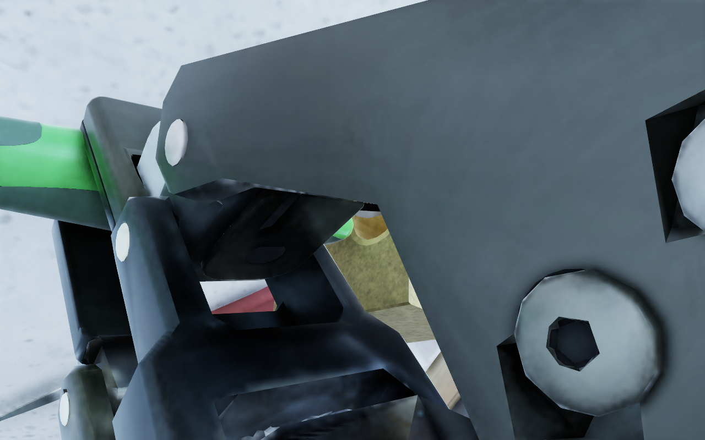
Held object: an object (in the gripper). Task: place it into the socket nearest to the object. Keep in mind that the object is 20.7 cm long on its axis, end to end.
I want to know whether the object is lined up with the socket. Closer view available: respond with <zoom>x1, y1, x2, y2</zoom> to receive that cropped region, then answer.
<zoom>320, 180, 450, 310</zoom>
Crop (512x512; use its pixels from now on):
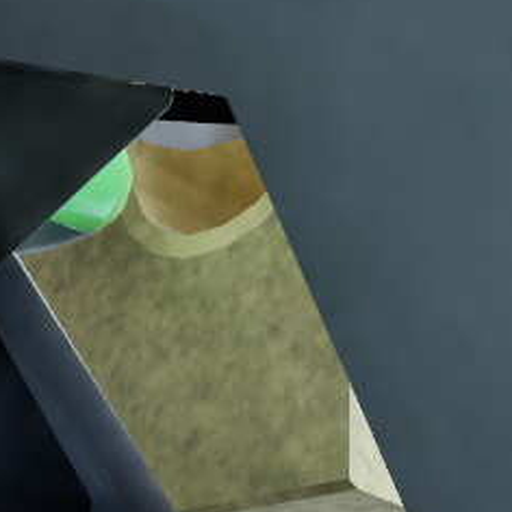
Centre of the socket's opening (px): (213, 132)
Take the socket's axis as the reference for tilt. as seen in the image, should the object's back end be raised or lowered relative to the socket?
it should be raised.
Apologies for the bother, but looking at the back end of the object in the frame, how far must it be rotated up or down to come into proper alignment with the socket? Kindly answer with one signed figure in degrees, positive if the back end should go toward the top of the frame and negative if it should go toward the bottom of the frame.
+12.3°
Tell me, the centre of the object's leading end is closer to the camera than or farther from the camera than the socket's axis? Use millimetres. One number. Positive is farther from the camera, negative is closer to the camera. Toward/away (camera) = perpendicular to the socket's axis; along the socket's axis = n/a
3.2
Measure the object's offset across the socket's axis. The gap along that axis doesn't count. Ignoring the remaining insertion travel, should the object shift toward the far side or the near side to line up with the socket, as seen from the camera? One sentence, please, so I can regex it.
It should shift toward the near side.
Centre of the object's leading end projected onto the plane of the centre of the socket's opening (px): (147, 197)
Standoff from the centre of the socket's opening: 3.2 mm
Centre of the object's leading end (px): (117, 182)
